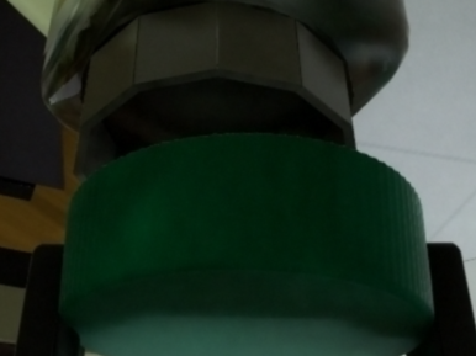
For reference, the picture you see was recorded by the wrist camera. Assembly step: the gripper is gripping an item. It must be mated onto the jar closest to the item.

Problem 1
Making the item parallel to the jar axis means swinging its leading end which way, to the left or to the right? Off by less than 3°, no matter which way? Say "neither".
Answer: neither

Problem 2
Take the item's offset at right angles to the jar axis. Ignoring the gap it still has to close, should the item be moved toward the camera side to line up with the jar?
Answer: No

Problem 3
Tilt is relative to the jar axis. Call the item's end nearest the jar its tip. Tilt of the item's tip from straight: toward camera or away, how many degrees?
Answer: Toward, 6°

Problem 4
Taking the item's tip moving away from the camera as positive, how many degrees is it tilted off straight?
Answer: -6°
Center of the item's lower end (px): (243, 229)
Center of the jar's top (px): (216, 174)
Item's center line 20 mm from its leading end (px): (244, 329)
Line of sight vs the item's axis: 64°

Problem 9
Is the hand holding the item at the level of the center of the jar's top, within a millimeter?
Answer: No
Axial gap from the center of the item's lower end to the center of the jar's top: 15.8 mm
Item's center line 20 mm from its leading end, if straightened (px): (246, 325)
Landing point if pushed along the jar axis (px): (241, 165)
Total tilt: 6°
